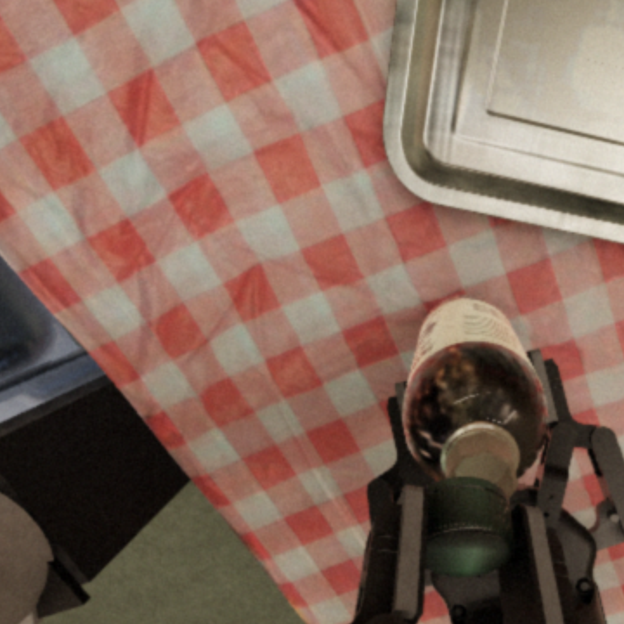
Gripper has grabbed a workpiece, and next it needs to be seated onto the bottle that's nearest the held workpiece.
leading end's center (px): [462, 505]
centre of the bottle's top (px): [482, 481]
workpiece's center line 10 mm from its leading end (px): [463, 532]
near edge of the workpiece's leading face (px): [459, 475]
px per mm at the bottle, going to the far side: 2.6
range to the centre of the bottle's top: 15.6 cm
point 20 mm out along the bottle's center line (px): [486, 518]
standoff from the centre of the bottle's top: 8.3 mm
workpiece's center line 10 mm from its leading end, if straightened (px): [463, 524]
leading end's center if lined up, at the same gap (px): [484, 495]
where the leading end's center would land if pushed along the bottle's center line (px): [461, 490]
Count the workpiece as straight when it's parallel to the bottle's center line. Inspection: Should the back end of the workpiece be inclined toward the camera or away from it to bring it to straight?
The back end should be inclined 20° toward the camera.
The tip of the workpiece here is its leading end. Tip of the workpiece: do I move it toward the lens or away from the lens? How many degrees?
Away from the lens, 20°
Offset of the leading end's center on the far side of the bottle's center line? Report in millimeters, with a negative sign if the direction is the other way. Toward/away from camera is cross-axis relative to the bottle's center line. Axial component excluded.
2.9
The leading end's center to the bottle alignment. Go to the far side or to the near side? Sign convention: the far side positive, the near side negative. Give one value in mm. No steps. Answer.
-2.9
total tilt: 20°
